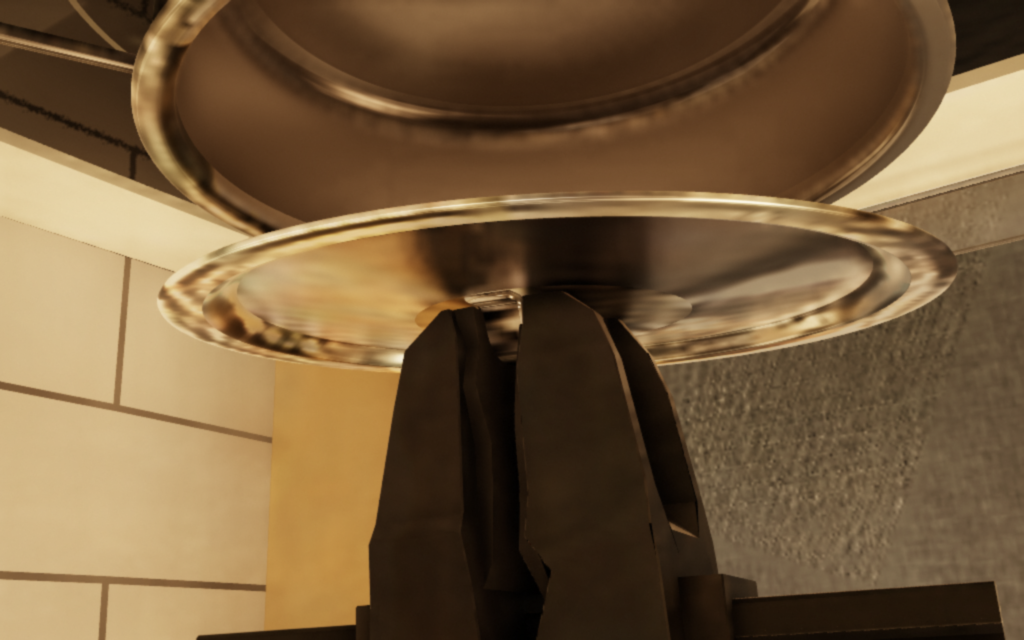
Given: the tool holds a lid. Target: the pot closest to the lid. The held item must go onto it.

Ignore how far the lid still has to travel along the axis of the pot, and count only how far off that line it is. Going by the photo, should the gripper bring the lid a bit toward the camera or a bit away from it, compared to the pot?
A bit toward the camera, 12.4 mm.

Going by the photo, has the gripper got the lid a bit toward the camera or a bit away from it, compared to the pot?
A bit away from the camera, 12.4 mm.

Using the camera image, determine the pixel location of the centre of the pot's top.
(542, 148)

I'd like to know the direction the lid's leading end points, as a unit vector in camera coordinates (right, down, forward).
[-0.03, -0.98, 0.20]

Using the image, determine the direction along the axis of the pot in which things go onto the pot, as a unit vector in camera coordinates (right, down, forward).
[-0.05, -0.95, 0.31]

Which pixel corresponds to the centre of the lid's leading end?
(552, 294)

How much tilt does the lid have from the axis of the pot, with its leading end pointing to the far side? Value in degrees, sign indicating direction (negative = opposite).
-6

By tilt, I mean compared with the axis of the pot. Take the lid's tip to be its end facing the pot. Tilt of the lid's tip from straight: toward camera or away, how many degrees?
Toward, 6°

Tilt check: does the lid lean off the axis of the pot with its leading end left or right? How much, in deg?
right, 1 degree

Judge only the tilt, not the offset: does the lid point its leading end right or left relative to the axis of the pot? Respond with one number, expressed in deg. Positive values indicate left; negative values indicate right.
-1

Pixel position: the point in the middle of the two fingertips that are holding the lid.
(535, 315)

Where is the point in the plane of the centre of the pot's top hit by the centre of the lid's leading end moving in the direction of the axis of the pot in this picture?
(545, 190)

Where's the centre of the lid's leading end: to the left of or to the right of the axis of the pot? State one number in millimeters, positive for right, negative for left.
0.1
